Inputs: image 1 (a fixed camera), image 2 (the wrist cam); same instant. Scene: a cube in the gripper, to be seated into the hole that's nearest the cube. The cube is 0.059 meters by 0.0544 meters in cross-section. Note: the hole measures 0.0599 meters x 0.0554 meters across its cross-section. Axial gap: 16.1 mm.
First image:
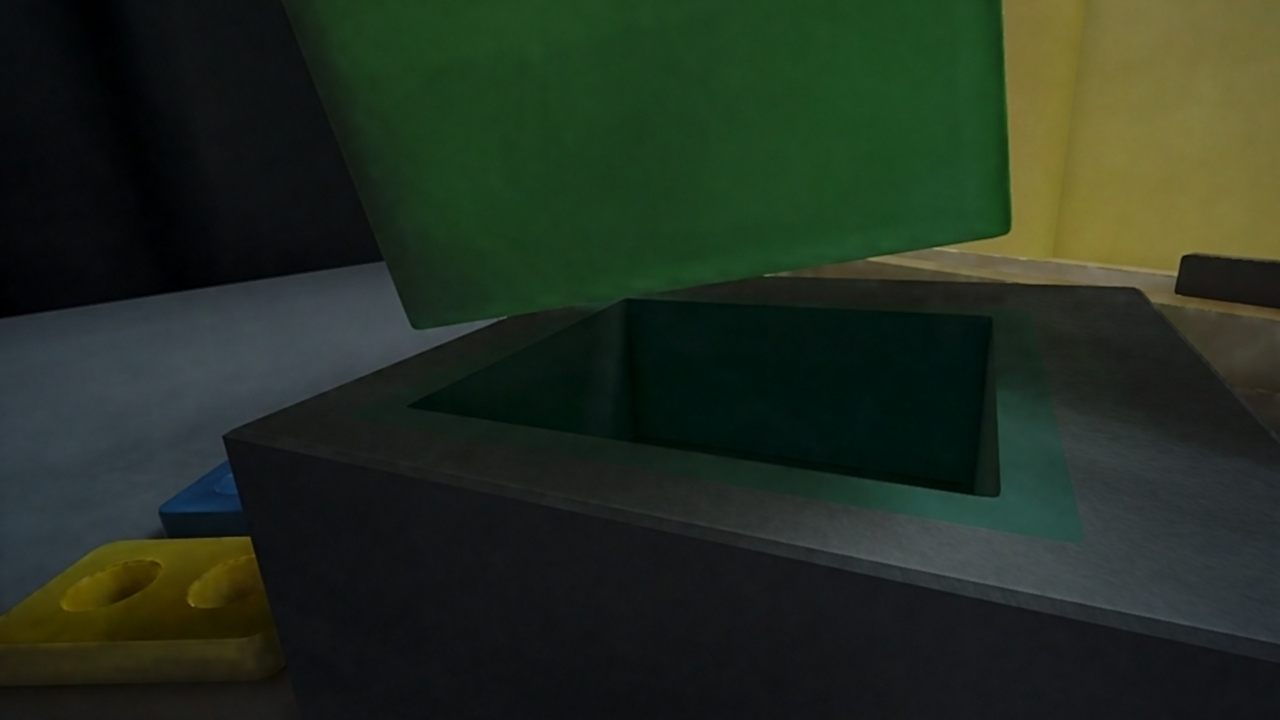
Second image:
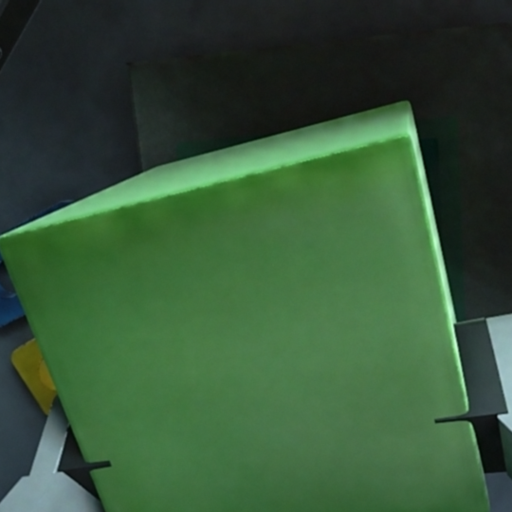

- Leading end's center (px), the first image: (713, 225)
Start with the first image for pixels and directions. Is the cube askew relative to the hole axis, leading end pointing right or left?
Right
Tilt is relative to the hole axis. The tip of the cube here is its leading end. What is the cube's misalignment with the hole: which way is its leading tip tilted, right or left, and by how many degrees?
Right, 10 degrees
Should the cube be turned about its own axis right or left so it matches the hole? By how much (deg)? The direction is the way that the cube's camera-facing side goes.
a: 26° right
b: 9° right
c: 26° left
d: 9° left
d
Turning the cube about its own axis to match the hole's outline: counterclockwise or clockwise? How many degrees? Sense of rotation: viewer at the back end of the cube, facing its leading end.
9° clockwise
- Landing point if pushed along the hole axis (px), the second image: (307, 242)
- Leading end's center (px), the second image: (305, 251)
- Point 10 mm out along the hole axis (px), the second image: (323, 264)
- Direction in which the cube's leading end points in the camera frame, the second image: [0.19, -0.32, 0.93]
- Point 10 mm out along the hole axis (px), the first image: (732, 279)
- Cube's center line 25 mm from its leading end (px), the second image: (286, 289)
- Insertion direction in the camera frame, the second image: [0.07, -0.18, 0.98]
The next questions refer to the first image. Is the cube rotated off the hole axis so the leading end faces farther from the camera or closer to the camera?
Farther
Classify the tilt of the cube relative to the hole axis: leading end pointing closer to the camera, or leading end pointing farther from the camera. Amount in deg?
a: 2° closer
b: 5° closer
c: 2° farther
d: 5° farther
d
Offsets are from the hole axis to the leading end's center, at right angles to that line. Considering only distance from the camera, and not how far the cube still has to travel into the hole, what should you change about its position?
Move it closer to the camera
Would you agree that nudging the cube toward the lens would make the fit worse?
No
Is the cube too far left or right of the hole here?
left
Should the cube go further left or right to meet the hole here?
right
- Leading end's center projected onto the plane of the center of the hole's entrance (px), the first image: (716, 344)
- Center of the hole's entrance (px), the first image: (733, 356)
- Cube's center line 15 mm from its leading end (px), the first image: (688, 106)
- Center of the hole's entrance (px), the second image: (323, 258)
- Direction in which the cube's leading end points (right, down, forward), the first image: [0.24, 0.90, 0.35]
